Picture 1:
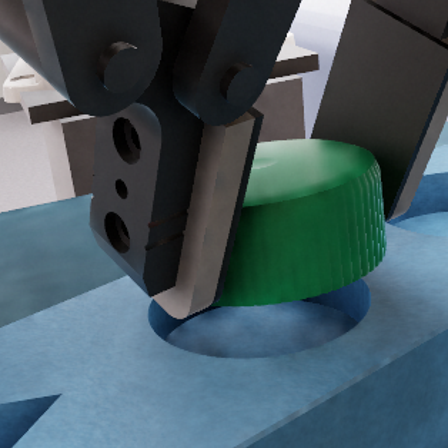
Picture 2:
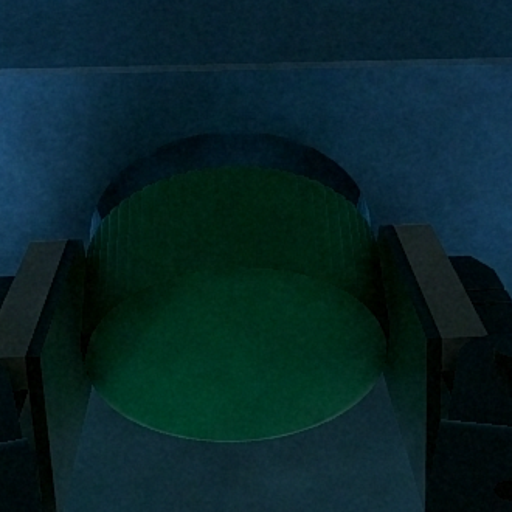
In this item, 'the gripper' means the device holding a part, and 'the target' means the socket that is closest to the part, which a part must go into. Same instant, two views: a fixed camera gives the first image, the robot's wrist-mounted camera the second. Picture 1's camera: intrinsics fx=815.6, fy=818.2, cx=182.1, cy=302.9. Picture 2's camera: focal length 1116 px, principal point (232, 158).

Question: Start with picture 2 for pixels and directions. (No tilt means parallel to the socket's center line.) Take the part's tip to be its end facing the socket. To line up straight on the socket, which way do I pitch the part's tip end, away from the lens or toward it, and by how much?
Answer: Away from the lens, 4°
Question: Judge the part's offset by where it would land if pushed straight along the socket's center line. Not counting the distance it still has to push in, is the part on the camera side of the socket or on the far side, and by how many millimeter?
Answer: On the camera side, 4.3 mm.
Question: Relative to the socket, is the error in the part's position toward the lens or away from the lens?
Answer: Toward the lens
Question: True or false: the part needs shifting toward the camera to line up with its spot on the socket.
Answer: False
